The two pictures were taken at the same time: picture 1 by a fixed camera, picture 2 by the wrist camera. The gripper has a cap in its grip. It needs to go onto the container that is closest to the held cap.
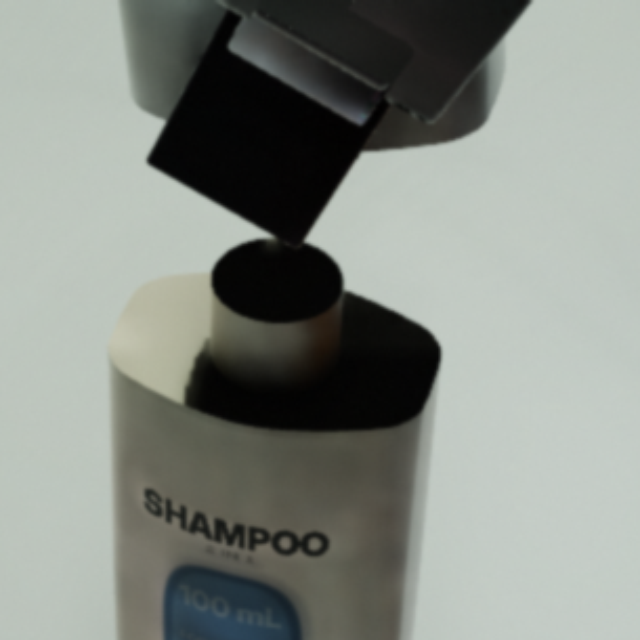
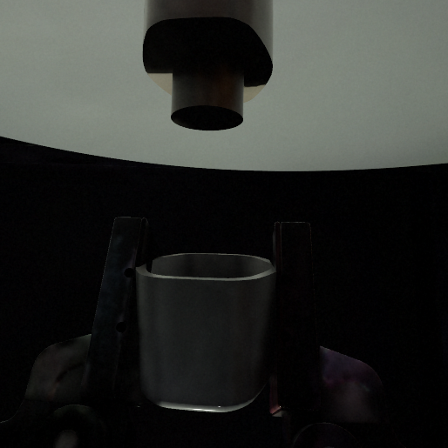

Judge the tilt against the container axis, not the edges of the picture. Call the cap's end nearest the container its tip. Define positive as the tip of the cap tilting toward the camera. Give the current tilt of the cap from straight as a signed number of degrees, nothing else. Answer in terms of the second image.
6
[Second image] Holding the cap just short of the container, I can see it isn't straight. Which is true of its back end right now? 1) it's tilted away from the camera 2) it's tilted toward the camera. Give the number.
1
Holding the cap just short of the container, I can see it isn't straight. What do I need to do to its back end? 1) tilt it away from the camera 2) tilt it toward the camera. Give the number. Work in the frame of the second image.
2
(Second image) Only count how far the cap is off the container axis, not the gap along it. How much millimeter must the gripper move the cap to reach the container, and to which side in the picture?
1.5 mm to the left
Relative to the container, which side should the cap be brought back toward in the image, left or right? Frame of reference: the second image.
Left
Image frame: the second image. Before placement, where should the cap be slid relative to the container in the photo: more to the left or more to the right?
It should be slid more to the left.
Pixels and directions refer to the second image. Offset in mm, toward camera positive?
5.0 mm
